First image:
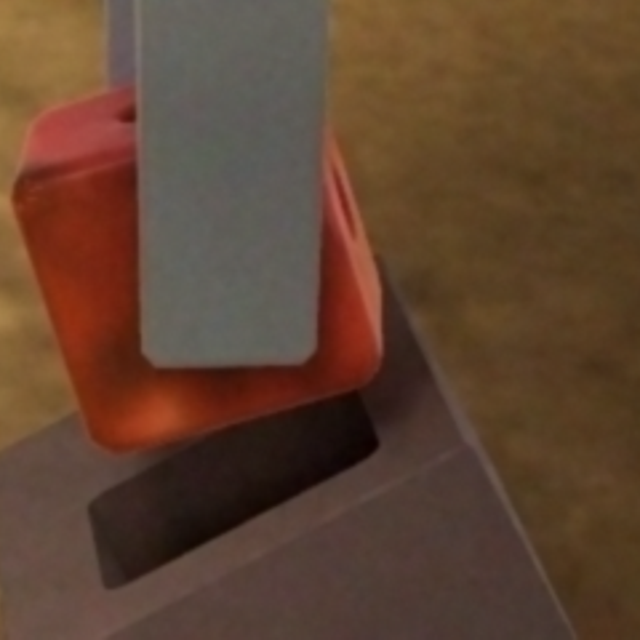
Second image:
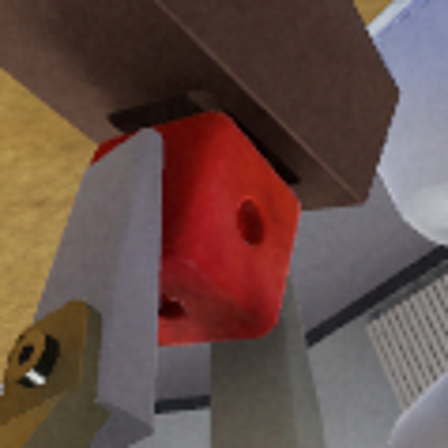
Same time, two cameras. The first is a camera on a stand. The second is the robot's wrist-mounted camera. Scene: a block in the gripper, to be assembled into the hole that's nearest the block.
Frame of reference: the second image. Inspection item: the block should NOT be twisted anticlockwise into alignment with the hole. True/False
False
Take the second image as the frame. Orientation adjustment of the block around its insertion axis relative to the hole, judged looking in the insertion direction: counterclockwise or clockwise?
counterclockwise
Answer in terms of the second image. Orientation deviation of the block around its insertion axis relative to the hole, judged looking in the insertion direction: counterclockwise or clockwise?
clockwise
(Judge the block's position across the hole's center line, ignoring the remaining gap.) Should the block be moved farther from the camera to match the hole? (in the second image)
Yes
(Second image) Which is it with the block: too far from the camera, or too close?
Too close to the camera, 6.8 mm.
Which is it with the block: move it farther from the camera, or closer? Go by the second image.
Move it farther from the camera, 6.8 mm.
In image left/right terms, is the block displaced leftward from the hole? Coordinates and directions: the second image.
No
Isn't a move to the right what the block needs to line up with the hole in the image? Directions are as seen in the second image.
No
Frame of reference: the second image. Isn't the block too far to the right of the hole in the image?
Yes
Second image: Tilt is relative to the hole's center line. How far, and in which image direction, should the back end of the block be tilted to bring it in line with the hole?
5° to the left
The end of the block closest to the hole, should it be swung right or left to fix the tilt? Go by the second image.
It should be swung right.
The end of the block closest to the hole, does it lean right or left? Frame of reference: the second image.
It leans left.
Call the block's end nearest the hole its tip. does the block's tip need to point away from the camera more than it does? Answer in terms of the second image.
no
